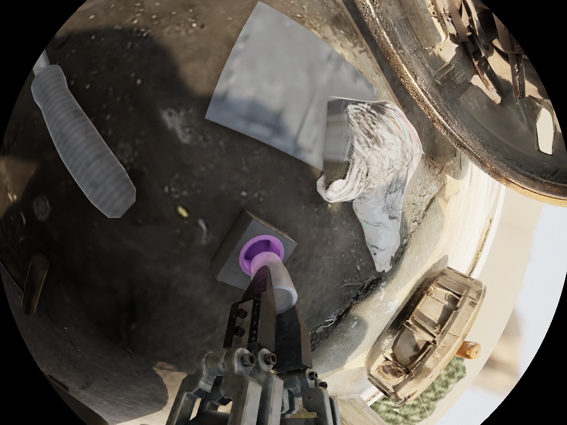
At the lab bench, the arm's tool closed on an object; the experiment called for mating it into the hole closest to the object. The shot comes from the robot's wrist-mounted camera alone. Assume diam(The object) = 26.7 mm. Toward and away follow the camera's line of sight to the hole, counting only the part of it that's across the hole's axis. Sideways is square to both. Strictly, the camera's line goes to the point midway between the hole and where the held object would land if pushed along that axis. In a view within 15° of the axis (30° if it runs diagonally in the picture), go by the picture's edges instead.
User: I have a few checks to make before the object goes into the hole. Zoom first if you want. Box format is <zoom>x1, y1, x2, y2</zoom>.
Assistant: <zoom>230, 210, 330, 310</zoom>
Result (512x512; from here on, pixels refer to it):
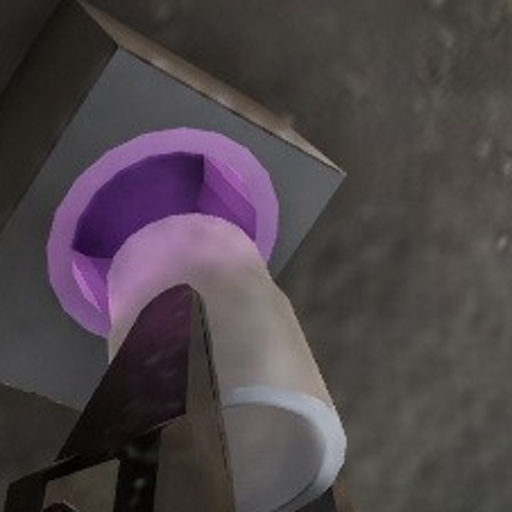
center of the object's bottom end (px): (185, 279)
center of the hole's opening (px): (166, 242)
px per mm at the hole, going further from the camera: 5.2
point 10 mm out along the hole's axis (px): (190, 273)

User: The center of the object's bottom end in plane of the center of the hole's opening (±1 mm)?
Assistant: no
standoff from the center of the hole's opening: 6.9 mm
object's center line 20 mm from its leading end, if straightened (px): (237, 350)
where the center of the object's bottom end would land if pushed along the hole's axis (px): (169, 257)

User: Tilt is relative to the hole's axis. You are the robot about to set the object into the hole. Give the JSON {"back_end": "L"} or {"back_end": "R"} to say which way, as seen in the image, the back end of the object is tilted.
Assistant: {"back_end": "L"}

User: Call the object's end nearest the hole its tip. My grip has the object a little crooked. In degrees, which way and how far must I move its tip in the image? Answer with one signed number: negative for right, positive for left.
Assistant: 12°

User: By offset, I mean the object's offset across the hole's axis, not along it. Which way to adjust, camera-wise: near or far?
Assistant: Near.

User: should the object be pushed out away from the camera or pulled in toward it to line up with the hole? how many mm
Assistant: pulled in toward the camera, 2.8 mm
